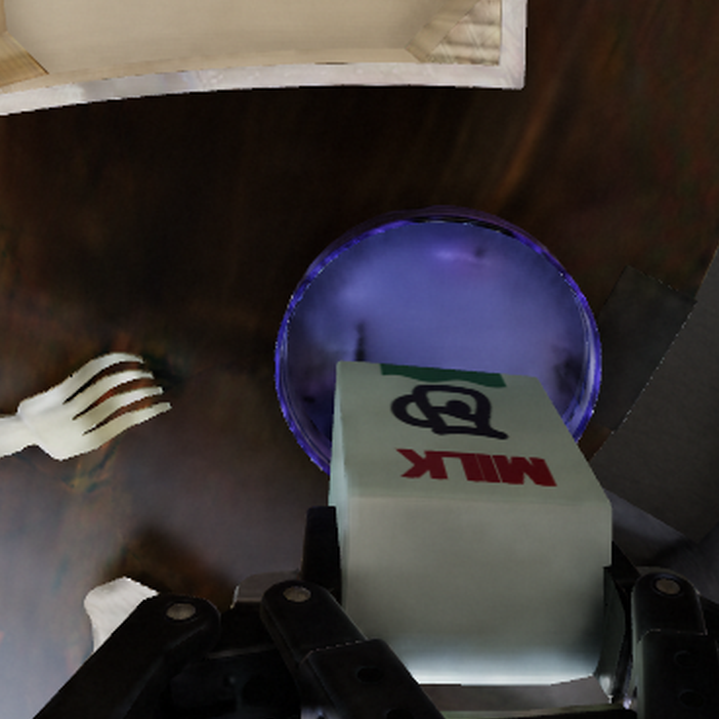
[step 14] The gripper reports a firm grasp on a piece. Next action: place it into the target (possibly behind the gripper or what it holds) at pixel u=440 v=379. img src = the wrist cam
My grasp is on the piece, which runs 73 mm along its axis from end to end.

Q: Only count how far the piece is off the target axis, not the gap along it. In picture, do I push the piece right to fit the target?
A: Yes
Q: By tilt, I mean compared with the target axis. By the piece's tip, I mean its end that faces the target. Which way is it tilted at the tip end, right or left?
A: left
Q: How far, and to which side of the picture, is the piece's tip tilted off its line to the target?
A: 3.7° to the left
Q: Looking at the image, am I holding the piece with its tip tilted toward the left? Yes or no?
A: Yes
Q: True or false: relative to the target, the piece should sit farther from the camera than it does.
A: False
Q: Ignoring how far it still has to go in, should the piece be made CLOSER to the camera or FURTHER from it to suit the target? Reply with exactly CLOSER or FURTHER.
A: CLOSER
